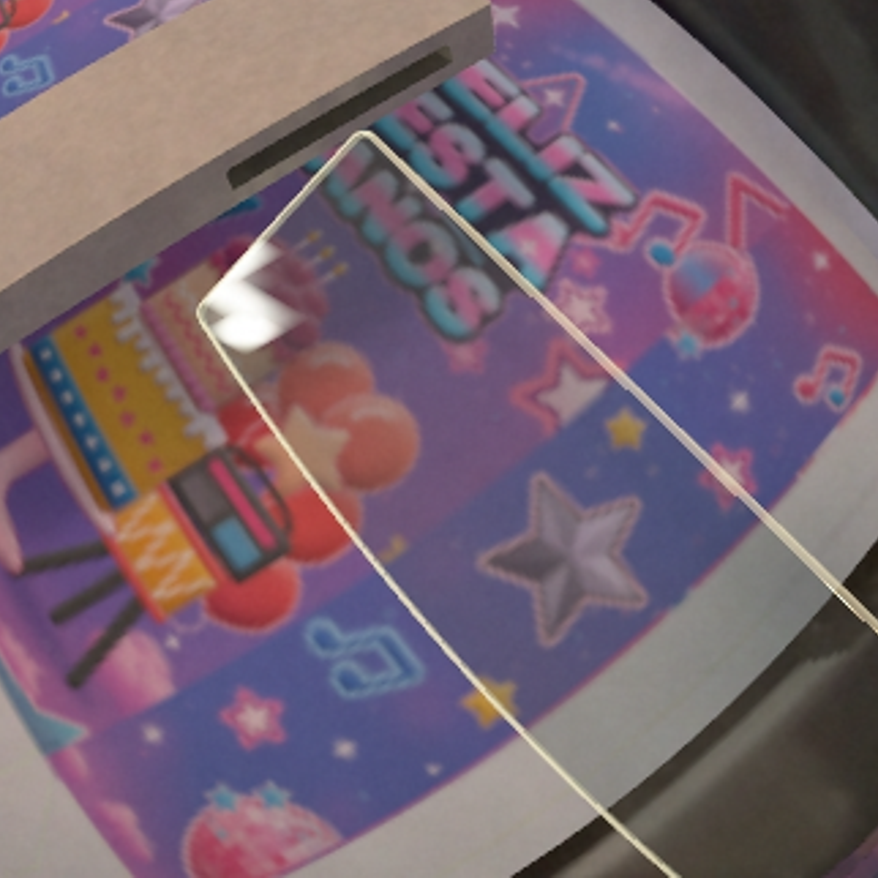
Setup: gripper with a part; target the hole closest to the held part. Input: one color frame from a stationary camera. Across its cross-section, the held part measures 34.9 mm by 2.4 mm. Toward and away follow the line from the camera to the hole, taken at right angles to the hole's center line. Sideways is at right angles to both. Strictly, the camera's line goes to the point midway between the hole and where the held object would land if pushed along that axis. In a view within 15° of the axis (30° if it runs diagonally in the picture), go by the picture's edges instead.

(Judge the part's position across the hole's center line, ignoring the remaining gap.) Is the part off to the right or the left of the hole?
It's off to the left.
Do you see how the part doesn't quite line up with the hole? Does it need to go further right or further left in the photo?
It needs to go further right.
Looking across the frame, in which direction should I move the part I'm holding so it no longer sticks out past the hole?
To the right.
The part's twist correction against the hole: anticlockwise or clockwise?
The twist correction is clockwise.
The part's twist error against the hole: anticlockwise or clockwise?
The twist error is anticlockwise.
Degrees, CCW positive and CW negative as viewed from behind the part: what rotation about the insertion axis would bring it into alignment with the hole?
-24°
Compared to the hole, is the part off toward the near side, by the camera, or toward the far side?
Toward the far side, 3.3 mm.
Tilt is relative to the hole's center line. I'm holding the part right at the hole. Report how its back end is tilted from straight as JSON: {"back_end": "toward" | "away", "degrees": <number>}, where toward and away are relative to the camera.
{"back_end": "away", "degrees": 8}
